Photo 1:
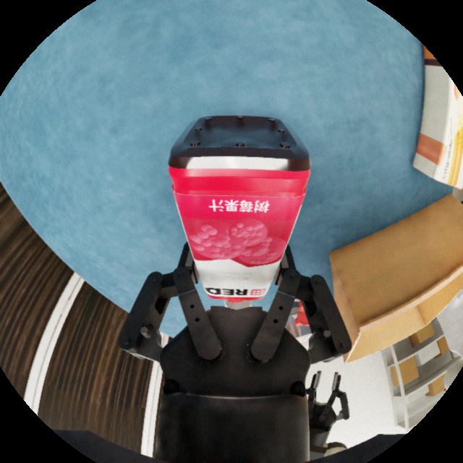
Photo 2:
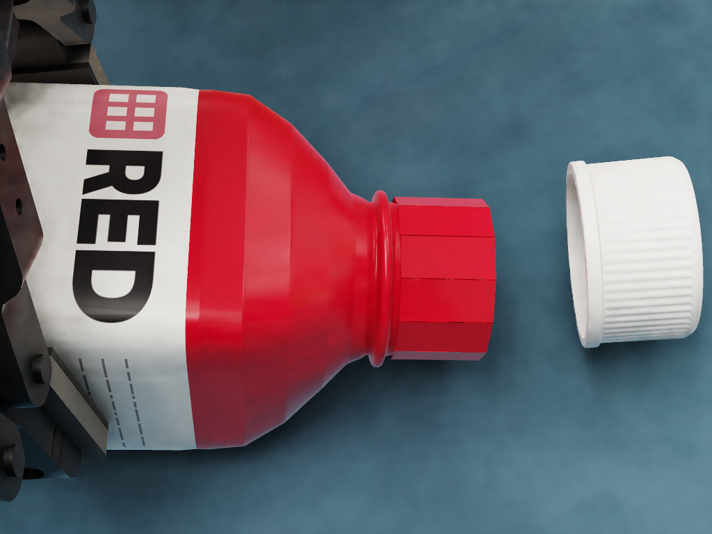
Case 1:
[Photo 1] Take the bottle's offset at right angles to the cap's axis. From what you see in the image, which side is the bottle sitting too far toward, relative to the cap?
The left

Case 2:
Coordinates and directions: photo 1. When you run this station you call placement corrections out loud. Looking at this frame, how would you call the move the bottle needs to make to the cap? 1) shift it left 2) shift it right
2

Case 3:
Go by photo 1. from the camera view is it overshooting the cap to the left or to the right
to the left

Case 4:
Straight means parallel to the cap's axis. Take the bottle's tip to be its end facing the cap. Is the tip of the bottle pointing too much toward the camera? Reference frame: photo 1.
No

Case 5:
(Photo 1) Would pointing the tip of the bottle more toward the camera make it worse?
No
